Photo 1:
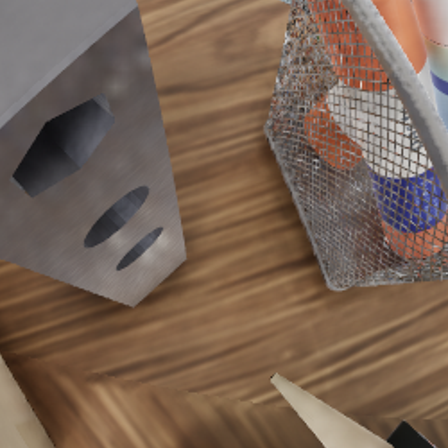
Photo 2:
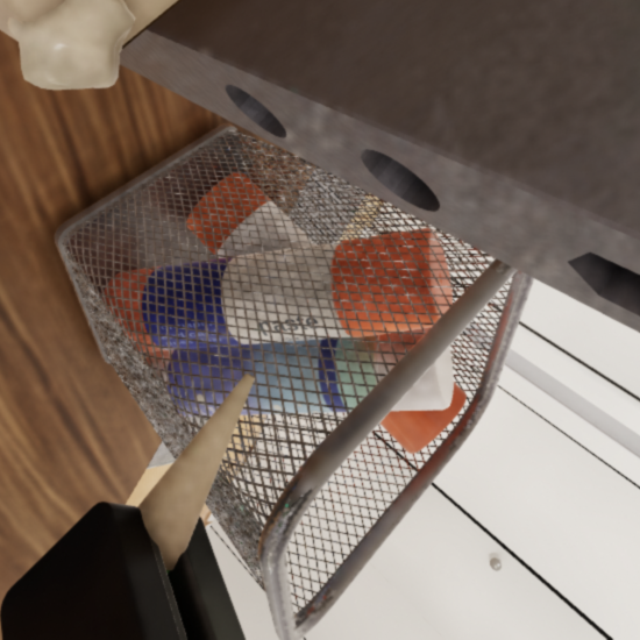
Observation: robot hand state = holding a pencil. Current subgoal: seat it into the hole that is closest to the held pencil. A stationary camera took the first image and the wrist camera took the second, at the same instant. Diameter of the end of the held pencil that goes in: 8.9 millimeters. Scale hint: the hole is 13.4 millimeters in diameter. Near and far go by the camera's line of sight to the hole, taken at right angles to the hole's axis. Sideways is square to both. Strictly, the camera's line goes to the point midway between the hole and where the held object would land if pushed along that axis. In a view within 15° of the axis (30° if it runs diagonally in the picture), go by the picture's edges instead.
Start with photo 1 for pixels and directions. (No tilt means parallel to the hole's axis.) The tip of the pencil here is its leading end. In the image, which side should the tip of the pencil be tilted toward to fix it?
Right
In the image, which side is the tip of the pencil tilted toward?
Left
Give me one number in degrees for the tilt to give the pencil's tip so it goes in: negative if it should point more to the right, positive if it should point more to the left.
-8°
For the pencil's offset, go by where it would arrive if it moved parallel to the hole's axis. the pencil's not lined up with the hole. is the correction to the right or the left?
to the left
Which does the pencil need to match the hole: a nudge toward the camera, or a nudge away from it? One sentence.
It needs a nudge toward the camera.
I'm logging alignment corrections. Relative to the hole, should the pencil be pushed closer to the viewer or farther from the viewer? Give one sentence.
It should be pushed closer to the viewer.
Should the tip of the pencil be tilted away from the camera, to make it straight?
No
